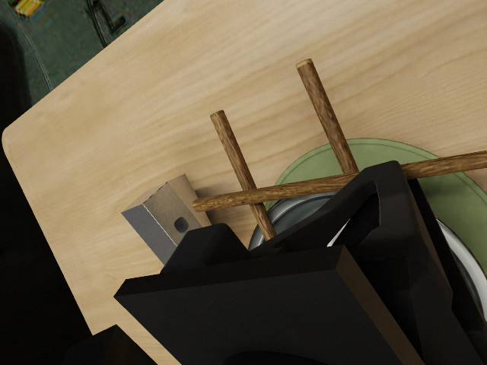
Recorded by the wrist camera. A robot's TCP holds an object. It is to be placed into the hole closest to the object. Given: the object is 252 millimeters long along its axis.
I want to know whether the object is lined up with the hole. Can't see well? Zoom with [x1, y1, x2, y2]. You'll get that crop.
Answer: [140, 150, 240, 250]
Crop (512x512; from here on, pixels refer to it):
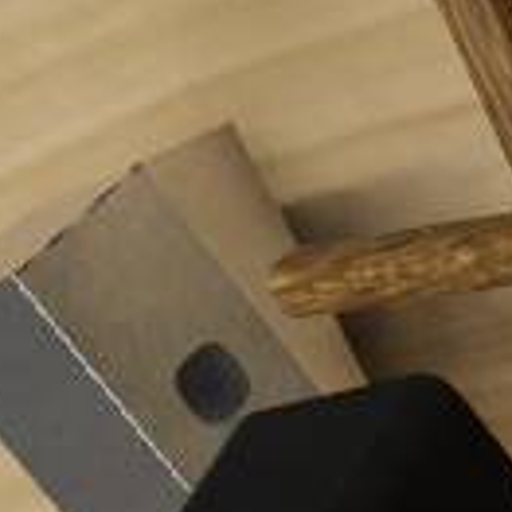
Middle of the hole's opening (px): (213, 383)
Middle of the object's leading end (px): (293, 283)
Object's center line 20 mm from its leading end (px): (399, 266)
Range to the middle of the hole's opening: 30.8 cm
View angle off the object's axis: 36.0°
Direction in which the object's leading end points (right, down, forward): [-0.66, 0.13, 0.74]
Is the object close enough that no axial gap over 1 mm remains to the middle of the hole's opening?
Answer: No
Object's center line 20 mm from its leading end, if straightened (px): (387, 252)
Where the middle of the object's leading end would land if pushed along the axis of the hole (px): (185, 319)
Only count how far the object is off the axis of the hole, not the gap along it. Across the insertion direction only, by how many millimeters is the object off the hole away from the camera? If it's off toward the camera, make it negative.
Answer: -1.1 mm
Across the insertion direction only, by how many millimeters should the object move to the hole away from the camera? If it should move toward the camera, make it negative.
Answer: +1.1 mm
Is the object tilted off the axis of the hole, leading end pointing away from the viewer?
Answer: No
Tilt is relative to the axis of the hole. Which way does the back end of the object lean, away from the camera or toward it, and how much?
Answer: Away from the camera, 3.0 degrees.
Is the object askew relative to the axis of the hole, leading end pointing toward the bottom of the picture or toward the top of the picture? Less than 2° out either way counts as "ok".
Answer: Up
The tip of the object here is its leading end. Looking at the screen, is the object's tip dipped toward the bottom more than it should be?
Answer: No
